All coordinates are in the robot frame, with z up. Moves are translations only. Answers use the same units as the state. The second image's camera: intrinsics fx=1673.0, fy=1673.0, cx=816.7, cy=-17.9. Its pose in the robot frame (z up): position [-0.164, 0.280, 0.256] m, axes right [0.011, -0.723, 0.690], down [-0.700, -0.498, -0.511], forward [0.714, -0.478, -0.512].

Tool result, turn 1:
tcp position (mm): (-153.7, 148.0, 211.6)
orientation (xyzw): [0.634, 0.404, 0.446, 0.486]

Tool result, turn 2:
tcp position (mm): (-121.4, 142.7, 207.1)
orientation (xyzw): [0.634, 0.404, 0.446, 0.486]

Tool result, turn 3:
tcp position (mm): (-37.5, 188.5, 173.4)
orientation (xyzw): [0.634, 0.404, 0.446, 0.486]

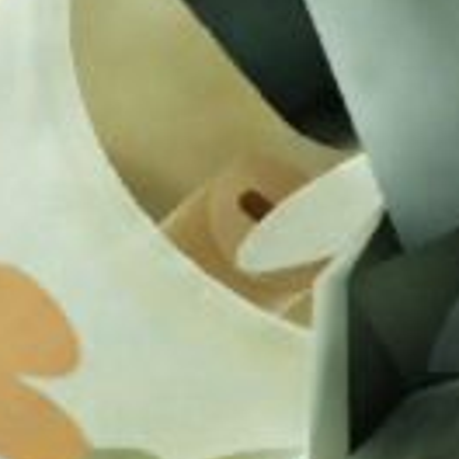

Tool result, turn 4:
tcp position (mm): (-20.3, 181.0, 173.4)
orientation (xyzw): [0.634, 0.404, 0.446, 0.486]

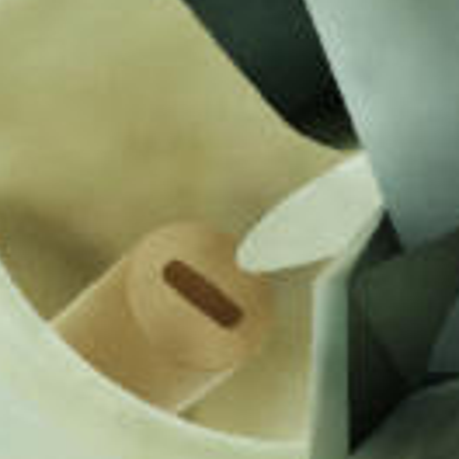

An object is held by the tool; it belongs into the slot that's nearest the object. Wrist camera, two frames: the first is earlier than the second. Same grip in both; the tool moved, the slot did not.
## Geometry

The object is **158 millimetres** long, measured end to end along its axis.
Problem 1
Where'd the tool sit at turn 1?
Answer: (-153.7, 148.0, 211.6)
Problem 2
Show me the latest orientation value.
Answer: [0.634, 0.404, 0.446, 0.486]
